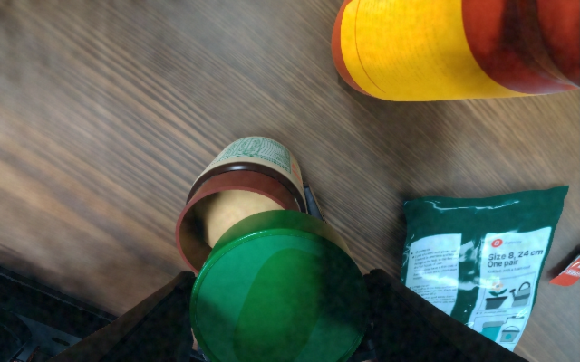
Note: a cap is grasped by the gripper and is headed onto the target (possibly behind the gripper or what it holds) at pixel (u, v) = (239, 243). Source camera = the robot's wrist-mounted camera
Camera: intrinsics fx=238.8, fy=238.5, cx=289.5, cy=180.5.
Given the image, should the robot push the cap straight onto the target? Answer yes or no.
No. Tilt the cap's tail end 13° farther from the camera, pivoting on its leading end. Shift the cap 2.10 cm left and 0.98 cm closer to the camera. Then push it straight on.
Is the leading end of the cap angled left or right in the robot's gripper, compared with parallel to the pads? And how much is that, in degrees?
0°
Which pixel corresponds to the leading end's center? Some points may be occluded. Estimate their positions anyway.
[281, 281]
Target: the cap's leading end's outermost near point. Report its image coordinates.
[292, 210]
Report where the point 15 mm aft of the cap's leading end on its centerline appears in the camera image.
[280, 304]
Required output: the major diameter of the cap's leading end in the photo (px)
149
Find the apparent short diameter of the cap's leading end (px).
135
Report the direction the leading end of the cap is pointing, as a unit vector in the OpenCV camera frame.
[-0.03, -0.18, 0.98]
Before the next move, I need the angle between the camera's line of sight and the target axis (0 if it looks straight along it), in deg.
39
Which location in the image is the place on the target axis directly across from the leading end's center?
[235, 258]
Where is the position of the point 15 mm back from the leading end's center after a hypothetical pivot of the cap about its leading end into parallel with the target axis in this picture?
[280, 311]
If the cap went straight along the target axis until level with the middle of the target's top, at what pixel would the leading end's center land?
[281, 264]
